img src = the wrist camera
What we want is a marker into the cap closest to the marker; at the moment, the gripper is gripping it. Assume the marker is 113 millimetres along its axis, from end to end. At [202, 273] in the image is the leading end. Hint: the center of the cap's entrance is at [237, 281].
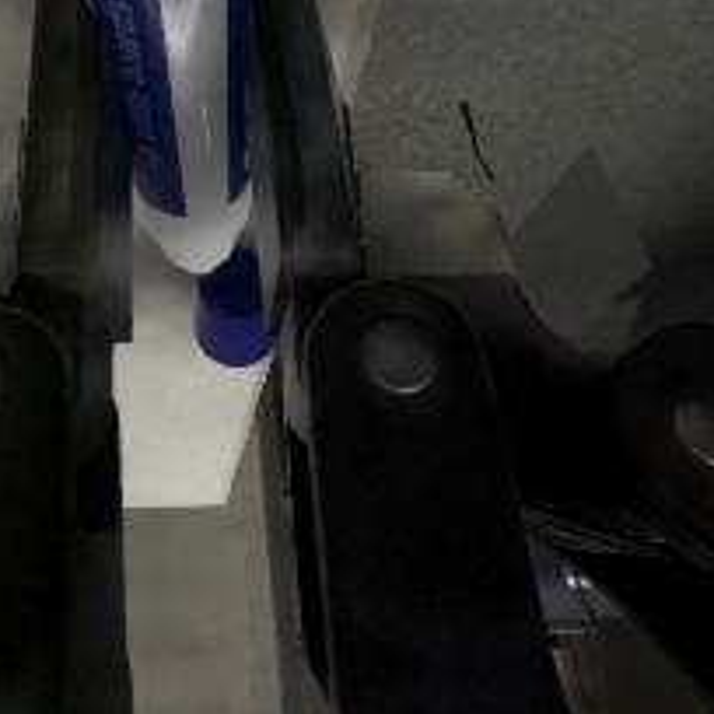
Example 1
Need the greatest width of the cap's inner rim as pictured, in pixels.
71

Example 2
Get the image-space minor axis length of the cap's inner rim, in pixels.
63

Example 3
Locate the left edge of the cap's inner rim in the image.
[202, 281]

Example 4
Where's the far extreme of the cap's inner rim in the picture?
[236, 250]

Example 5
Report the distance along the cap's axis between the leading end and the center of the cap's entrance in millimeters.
4.6 mm

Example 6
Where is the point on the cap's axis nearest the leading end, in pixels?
[238, 270]

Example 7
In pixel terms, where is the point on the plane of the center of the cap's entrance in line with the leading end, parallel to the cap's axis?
[203, 284]

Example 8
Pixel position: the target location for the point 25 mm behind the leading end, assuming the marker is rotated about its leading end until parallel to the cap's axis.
[197, 200]
